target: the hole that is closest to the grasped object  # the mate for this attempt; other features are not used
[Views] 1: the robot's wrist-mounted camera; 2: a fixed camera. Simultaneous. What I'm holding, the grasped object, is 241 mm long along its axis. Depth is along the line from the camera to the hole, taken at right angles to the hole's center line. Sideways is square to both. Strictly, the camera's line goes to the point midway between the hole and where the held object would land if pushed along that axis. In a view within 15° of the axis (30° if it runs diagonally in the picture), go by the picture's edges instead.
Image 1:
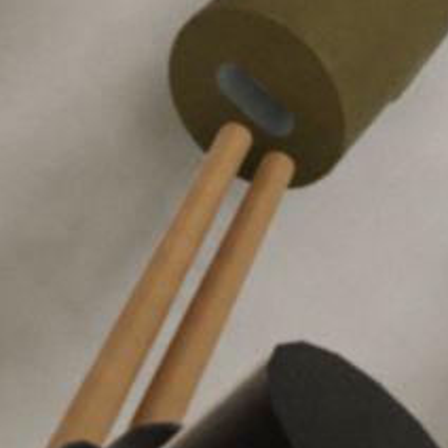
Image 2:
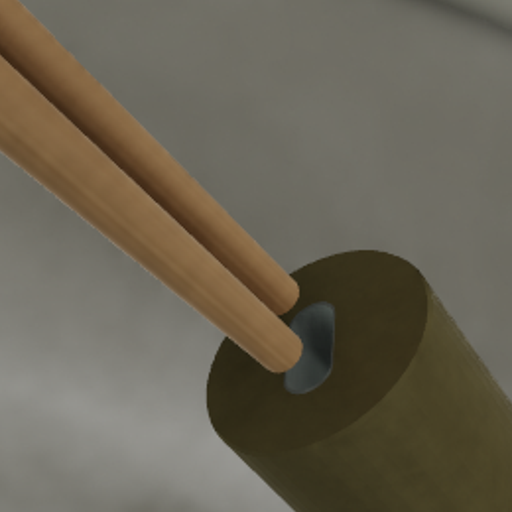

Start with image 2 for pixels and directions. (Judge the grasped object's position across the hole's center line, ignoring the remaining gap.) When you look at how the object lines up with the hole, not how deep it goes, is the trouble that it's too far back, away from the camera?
No
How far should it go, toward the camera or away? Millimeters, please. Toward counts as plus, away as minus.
-5.9 mm
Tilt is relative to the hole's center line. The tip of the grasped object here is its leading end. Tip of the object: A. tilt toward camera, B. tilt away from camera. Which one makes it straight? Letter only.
A
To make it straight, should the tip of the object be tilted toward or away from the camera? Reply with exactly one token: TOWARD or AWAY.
TOWARD
